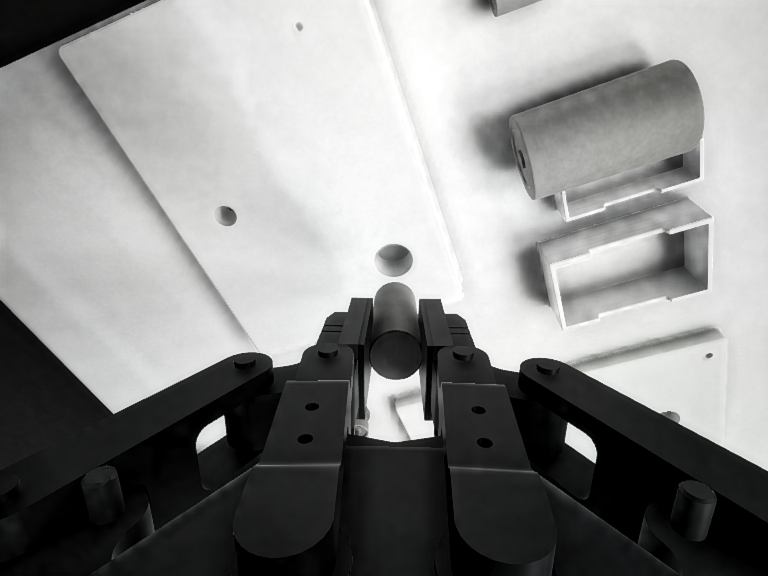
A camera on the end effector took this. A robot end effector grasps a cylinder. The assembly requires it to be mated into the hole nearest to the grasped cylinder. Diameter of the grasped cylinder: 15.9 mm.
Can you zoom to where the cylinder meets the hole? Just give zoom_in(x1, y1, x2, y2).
zoom_in(280, 200, 550, 470)
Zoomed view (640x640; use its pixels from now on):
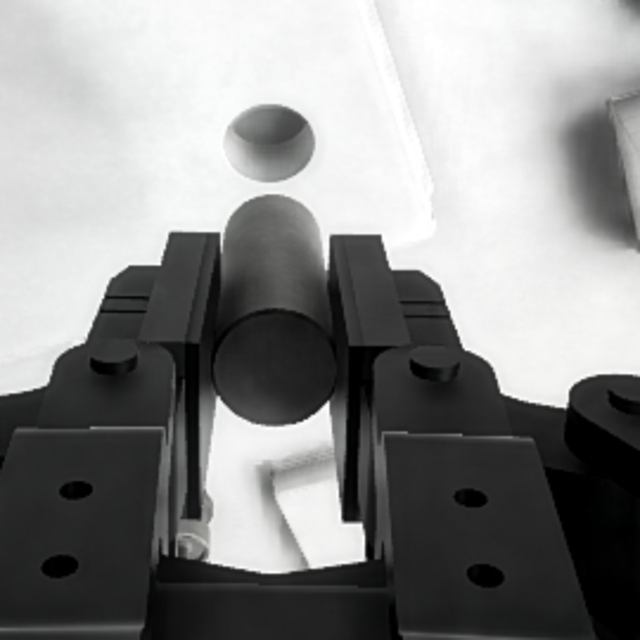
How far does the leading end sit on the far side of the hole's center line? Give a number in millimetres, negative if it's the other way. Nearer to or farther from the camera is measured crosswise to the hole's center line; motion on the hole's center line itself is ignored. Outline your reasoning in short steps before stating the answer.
Leading end at x=272, y=240, hole at x=268, y=144
Gap along the axis ≈ 30.3 mm
Pushed straight in, it lands at x=268, y=143
Its miss has a component of 0.7 px closer to the camera
Scale that way ≈ 4.64 px/mm
Offset = 0.7 / 4.64 = 0.2 mm
Final answer: -0.2
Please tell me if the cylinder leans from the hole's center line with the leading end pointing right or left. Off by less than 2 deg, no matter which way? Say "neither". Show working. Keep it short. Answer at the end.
Leading end at x=272, y=240
30 mm back along its center line: x=273, y=310
If it were straight, that would be at x=276, y=364
The difference has a component of 1.0 px left
At about 7.15 px/mm, that's 1.0 / 7.15 = 0.1 mm
Its rear end leans asin(0.1 / 30) = 0° that way
Final answer: neither
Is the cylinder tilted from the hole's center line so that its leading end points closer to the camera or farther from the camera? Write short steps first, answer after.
If it were straight, the cylinder would be seen about 36° from end-on
It's seen about 19° from end-on
Its rear end leans 36 - 19 = 17° closer to the camera, so its leading end points farther from the camera
Final answer: farther
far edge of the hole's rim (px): x=270, y=182
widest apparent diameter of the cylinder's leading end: 98 px
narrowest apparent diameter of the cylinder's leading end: 92 px
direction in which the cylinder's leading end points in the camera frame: [0.01, -0.30, 0.95]
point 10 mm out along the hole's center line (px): x=270, y=173
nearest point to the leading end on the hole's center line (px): x=272, y=240
